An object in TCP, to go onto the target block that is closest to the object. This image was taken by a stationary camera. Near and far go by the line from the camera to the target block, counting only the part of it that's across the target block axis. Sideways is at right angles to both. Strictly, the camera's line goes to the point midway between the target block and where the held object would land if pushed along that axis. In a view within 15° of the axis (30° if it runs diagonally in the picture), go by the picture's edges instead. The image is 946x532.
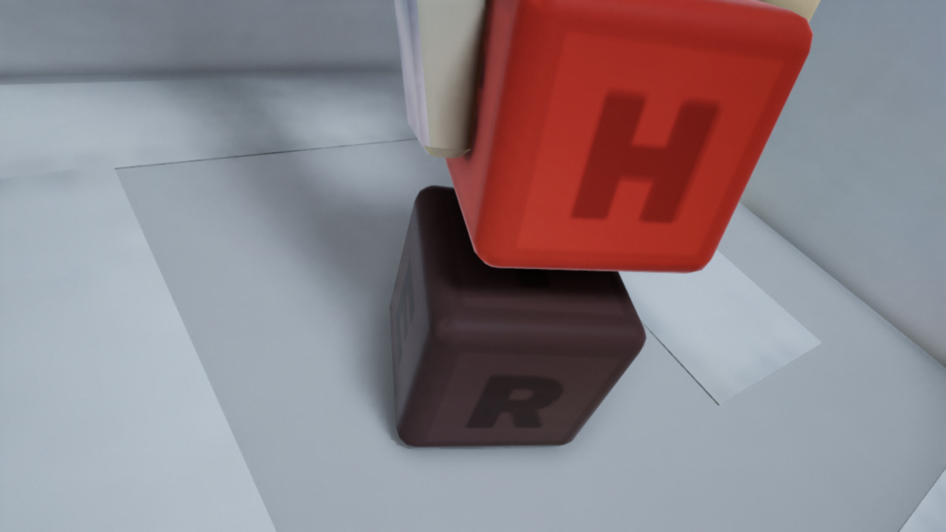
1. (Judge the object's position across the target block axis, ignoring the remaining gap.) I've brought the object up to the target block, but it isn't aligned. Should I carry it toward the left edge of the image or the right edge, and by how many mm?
The left edge, 2.2 mm
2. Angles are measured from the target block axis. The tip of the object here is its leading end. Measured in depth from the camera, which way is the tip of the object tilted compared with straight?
Toward the camera
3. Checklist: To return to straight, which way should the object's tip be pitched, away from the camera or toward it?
The tip should be pitched 7° away from the camera.
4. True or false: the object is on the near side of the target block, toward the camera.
False
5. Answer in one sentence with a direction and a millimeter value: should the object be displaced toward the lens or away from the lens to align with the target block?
It should be displaced 3.2 mm toward the lens.
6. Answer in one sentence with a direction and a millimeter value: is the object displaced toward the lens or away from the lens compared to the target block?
It is displaced 3.2 mm away from the lens.
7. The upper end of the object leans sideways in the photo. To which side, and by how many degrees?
Left, 9°
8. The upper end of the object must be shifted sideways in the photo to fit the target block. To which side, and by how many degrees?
Right, 9°
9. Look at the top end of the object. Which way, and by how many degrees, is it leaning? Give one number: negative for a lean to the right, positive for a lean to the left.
+9°
